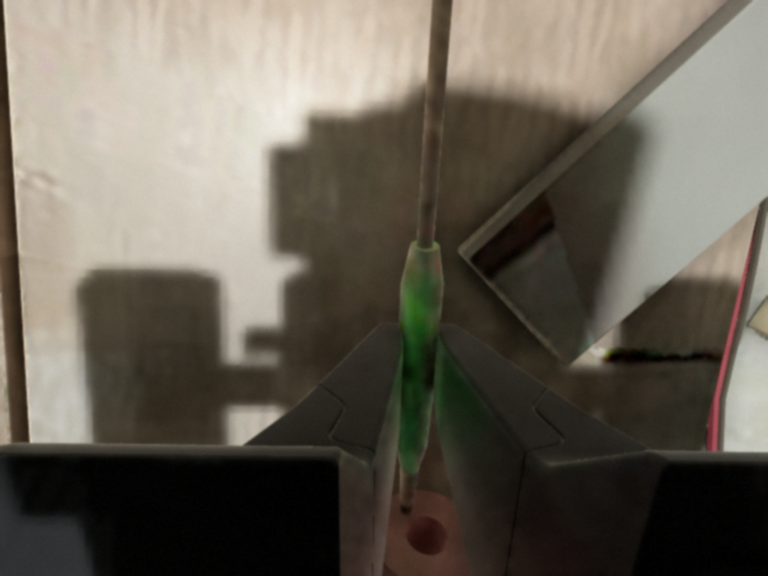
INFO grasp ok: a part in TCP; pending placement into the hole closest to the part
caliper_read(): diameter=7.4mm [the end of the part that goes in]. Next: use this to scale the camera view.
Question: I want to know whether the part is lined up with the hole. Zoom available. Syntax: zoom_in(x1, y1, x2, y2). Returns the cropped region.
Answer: zoom_in(280, 386, 470, 576)
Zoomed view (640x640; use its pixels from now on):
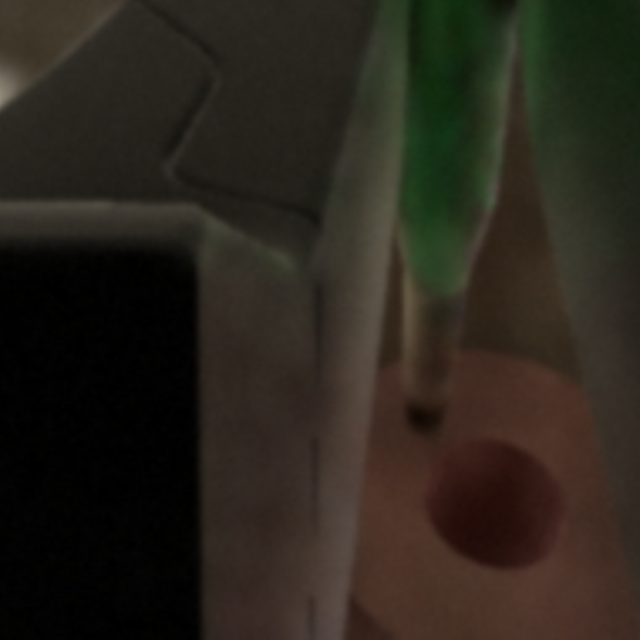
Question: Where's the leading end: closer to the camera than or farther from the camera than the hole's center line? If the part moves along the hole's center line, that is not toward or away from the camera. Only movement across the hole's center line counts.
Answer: farther
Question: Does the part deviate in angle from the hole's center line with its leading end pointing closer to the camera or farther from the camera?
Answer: farther
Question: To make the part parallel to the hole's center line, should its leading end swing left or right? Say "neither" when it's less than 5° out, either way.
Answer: left
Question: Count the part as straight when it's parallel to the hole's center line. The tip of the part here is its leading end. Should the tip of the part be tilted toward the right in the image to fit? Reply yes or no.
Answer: no
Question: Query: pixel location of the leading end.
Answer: (425, 418)
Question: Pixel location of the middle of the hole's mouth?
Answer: (494, 501)
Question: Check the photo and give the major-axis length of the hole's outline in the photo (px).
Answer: 151 px
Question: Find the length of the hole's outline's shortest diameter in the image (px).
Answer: 123 px
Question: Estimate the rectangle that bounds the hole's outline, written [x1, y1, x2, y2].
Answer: [422, 439, 566, 569]
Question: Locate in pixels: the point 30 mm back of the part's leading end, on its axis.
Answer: (447, 103)
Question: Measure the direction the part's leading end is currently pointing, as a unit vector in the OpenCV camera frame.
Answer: [-0.03, 0.87, 0.49]
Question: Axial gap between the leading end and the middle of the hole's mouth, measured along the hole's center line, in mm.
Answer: 1.2 mm
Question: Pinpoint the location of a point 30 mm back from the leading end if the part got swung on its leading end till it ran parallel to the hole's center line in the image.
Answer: (504, 105)
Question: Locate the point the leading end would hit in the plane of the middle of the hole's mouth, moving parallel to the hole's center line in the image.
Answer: (422, 430)
